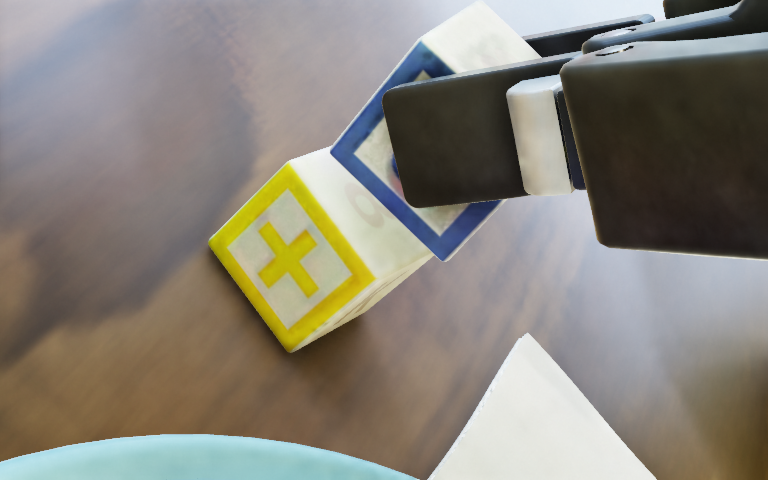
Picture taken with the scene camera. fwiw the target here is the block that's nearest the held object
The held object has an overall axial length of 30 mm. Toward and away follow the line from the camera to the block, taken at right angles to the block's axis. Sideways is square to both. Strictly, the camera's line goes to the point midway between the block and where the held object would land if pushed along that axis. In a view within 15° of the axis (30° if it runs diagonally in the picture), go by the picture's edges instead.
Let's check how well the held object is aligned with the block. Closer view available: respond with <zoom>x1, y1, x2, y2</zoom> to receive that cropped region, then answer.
<zoom>270, 90, 580, 400</zoom>
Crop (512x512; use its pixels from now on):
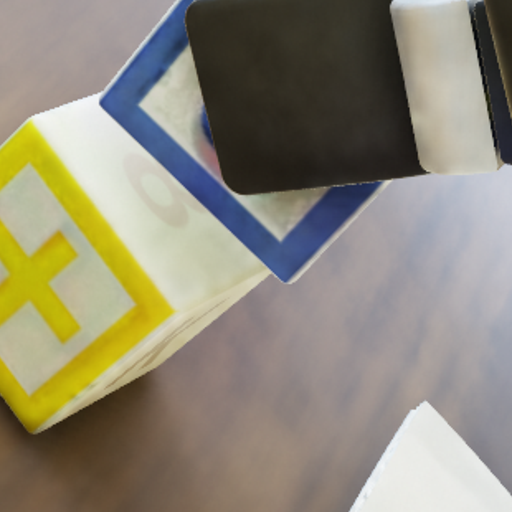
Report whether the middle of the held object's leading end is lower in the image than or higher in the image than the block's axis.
Lower
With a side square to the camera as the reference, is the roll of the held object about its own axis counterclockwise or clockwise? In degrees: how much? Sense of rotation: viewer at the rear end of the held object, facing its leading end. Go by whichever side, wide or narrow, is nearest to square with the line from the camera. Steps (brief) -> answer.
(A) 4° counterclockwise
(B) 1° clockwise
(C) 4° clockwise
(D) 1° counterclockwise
Across its leading end, its midline runs from (147, 61) to (333, 240)
Square to the camera, that would run from (143, 64) to (336, 237)
So it's rolled about 4° clockwise
Final answer: C
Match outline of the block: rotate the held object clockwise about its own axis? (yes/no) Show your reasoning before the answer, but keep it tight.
Across its leading end, its midline runs from (147, 61) to (333, 240)
Matched to the block, that would run from (155, 57) to (326, 246)
So it's rolled about 8° counterclockwise
Final answer: Yes
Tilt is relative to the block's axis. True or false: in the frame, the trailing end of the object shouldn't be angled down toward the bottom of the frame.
False
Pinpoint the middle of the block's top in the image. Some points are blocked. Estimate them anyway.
(172, 184)
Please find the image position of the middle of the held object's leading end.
(240, 151)
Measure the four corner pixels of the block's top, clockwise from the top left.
(29, 114), (161, 62), (302, 247), (183, 318)
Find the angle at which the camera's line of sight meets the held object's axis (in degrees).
59
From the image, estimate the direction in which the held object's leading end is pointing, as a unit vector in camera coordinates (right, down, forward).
[-0.56, 0.61, 0.56]
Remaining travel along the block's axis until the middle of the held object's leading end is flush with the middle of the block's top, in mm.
10.4 mm
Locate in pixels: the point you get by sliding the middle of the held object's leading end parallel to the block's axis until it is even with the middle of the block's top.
(185, 200)
